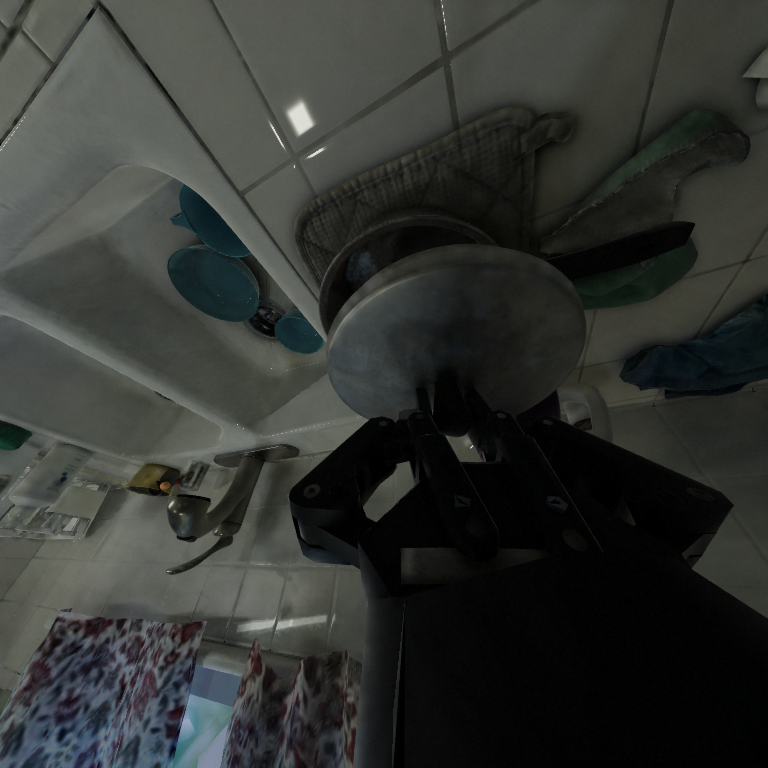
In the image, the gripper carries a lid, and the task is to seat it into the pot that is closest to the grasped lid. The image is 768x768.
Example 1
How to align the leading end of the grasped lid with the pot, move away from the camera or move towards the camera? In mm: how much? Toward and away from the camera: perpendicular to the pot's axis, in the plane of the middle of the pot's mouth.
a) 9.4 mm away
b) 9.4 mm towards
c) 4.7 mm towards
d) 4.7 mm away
a

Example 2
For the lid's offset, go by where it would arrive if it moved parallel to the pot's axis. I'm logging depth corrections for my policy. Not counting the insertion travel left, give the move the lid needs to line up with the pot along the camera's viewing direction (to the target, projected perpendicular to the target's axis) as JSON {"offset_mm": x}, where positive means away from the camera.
{"offset_mm": 9.4}

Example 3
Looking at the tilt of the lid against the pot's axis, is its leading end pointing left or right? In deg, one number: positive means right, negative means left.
-1

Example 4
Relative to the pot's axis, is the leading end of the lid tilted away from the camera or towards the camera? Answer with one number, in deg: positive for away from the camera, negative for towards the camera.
-1

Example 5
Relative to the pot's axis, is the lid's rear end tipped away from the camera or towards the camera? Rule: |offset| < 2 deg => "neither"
neither

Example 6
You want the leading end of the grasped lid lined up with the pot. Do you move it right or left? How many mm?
18.1 mm left

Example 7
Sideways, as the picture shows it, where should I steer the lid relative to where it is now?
Further left

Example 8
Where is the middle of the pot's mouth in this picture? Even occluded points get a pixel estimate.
(415, 322)

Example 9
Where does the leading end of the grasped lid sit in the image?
(442, 354)

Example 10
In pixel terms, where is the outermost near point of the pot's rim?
(402, 224)

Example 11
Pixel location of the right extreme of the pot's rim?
(510, 309)

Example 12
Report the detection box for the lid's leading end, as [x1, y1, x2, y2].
[336, 244, 562, 409]

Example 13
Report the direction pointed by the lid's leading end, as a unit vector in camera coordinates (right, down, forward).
[0.02, -0.79, 0.61]

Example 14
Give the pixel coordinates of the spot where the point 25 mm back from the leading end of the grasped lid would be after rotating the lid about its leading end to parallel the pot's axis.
(445, 381)

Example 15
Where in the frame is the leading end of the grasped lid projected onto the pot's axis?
(417, 365)

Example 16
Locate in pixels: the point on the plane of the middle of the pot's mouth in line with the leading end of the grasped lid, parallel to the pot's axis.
(435, 310)

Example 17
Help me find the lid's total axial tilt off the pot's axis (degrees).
1
